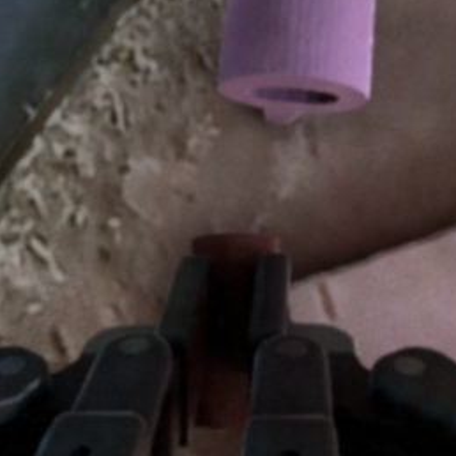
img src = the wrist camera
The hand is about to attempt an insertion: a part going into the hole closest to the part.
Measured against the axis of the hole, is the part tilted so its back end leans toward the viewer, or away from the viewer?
Toward
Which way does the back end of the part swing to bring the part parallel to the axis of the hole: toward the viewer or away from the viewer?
Away
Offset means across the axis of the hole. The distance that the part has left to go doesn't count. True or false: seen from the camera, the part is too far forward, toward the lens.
True
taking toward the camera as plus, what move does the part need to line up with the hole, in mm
-7.0 mm
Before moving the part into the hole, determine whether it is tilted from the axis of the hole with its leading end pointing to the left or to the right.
Left
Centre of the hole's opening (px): [292, 95]
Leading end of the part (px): [235, 235]
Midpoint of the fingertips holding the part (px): [234, 295]
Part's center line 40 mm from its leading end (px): [230, 427]
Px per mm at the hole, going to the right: 3.9
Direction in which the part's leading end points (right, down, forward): [0.00, -0.95, 0.32]
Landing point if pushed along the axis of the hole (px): [250, 84]
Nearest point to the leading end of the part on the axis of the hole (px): [280, 240]
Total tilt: 5.8°
